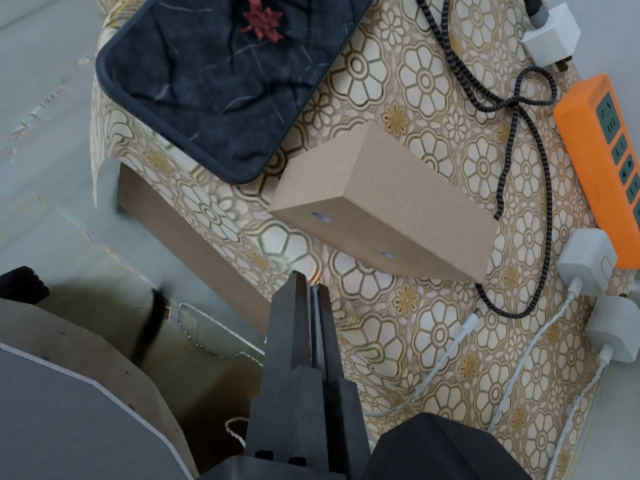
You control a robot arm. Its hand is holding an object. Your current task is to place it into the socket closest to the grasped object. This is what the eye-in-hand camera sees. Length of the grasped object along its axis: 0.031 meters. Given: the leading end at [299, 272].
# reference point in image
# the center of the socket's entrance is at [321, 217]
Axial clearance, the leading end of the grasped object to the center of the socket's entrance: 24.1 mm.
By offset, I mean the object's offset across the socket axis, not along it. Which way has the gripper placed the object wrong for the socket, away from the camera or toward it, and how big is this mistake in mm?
Away from the camera, 3 mm.
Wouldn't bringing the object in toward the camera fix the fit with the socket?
Yes
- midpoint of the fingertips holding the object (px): [299, 293]
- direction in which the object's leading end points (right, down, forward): [0.37, -0.90, 0.23]
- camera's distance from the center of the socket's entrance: 14.6 cm
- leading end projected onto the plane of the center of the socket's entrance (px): [320, 219]
